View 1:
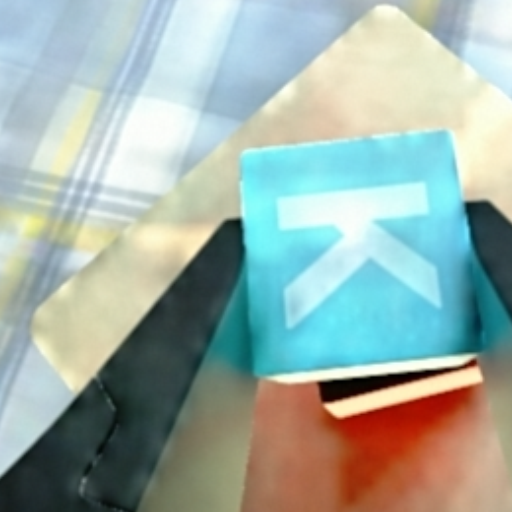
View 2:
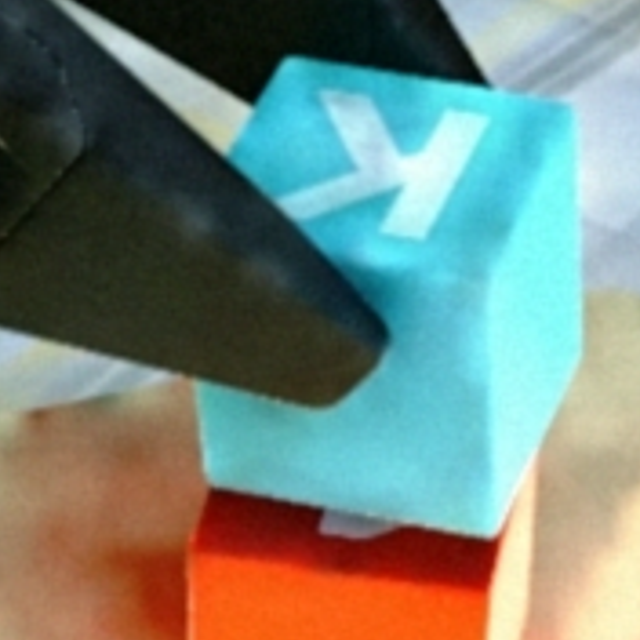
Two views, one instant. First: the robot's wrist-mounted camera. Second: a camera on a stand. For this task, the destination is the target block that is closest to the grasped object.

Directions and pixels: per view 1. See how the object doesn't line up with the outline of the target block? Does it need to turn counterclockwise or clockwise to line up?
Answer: counterclockwise
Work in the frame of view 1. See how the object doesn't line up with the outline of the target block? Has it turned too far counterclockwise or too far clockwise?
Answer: clockwise
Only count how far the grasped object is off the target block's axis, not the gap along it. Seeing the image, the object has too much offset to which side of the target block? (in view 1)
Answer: The left
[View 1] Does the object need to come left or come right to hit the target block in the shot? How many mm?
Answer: Right, 4 mm
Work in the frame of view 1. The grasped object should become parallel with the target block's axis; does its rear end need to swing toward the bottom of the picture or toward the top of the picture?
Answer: Up
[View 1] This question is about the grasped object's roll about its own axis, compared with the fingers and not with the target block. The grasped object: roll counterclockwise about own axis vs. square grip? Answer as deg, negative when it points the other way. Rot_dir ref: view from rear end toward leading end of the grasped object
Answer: 2
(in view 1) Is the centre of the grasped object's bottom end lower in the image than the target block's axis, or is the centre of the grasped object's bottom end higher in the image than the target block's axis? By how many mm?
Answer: 1 mm higher
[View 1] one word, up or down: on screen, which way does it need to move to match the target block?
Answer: down
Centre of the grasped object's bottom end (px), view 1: [363, 279]
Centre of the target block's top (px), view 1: [388, 293]
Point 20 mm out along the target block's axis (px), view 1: [385, 265]
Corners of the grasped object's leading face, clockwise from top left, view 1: [269, 201], [440, 183], [466, 364], [282, 383]
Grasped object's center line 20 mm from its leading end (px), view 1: [359, 259]
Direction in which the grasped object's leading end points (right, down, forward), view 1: [0.05, 0.35, 0.93]
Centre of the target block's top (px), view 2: [367, 469]
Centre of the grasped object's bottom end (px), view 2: [397, 419]
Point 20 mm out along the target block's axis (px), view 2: [371, 310]
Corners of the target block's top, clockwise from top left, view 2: [251, 352], [541, 394], [492, 595], [183, 550]
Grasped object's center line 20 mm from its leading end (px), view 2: [386, 255]
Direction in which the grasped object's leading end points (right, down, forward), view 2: [0.00, 0.73, 0.69]
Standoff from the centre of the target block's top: 4 mm
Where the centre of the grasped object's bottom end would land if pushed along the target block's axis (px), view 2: [397, 450]
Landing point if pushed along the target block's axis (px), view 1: [365, 285]
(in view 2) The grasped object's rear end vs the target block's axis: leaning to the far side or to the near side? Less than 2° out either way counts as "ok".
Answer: ok
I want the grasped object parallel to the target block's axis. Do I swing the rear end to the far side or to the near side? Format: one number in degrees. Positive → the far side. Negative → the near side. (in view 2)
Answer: -1
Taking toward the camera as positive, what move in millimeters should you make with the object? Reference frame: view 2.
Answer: 3 mm
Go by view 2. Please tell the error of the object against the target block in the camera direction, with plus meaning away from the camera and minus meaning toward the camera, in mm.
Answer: +3 mm
